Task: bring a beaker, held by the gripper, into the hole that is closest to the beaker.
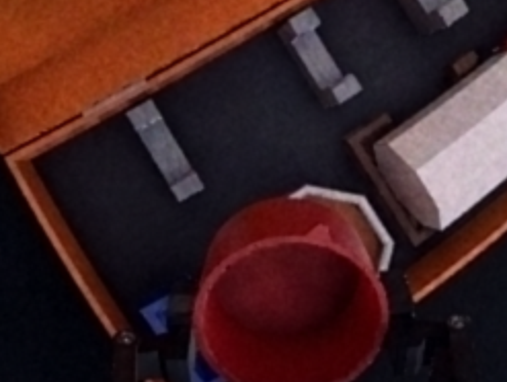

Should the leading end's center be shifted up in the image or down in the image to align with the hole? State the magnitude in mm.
Down, 9 mm

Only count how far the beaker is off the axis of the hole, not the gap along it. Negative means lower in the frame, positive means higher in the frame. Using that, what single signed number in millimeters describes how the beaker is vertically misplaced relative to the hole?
+9 mm

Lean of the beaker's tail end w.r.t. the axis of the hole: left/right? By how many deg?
Left, 9.0°

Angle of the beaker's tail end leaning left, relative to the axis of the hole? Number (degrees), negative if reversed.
9.0

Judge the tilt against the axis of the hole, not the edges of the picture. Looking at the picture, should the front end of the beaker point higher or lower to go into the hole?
lower

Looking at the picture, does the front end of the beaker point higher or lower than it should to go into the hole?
higher
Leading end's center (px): (286, 271)
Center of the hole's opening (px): (319, 260)
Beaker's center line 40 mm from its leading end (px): (290, 320)
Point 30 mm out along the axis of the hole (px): (337, 273)
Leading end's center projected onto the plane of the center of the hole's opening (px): (259, 245)
